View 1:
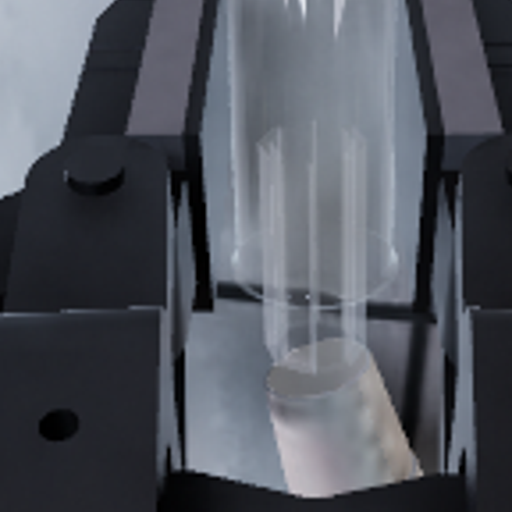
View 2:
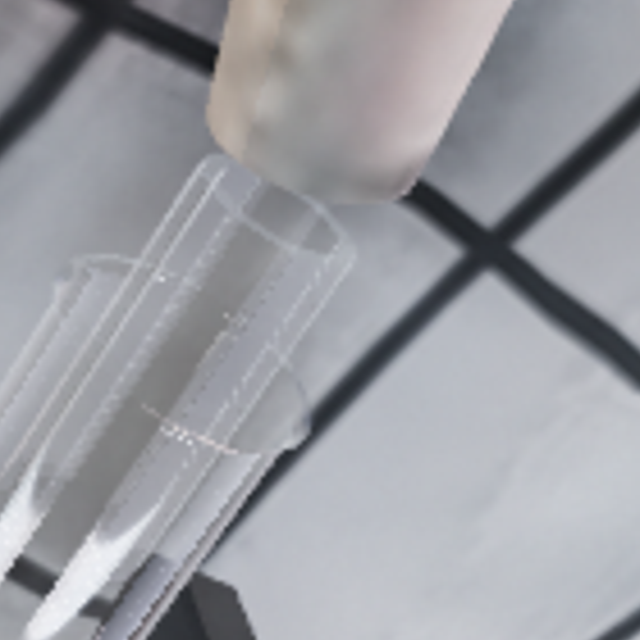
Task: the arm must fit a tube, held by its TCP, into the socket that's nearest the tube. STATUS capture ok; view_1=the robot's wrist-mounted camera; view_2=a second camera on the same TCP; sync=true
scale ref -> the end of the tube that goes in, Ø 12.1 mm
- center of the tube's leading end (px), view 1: [315, 344]
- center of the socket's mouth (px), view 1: [316, 367]
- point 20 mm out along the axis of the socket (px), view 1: [274, 235]
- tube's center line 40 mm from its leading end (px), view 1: [311, 57]
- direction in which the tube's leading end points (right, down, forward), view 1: [0.04, 0.88, 0.46]
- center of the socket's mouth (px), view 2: [310, 146]
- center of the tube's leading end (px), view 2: [279, 209]
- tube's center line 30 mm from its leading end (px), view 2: [66, 525]
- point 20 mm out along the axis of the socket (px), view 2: [226, 374]
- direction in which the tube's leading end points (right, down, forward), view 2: [0.50, -0.79, -0.36]
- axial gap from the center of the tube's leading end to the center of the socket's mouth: 4 mm
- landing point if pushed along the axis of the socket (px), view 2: [298, 155]
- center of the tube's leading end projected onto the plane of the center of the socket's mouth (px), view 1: [324, 372]

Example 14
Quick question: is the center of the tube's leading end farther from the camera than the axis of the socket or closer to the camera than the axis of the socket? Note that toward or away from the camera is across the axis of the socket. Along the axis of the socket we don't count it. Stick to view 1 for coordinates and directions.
closer

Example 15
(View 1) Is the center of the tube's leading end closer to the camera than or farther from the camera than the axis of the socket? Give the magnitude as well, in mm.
closer, 2 mm

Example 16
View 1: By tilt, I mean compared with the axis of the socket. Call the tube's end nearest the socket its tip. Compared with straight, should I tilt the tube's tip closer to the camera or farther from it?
Closer to the camera.

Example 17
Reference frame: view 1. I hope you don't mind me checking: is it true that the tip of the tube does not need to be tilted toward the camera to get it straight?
No

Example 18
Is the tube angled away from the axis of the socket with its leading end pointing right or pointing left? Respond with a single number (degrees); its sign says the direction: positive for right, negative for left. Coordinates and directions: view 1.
-13.9

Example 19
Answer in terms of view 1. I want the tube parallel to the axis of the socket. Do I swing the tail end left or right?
left

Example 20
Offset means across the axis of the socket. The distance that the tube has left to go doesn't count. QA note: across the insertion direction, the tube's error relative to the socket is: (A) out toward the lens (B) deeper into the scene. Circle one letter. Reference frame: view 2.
A

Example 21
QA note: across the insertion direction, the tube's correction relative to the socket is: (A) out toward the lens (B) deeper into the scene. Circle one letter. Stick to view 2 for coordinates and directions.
B

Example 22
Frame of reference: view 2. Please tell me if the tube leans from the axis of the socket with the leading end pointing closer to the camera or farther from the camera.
farther

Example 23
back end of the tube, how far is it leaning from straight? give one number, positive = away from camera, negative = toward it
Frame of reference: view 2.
-9.2°
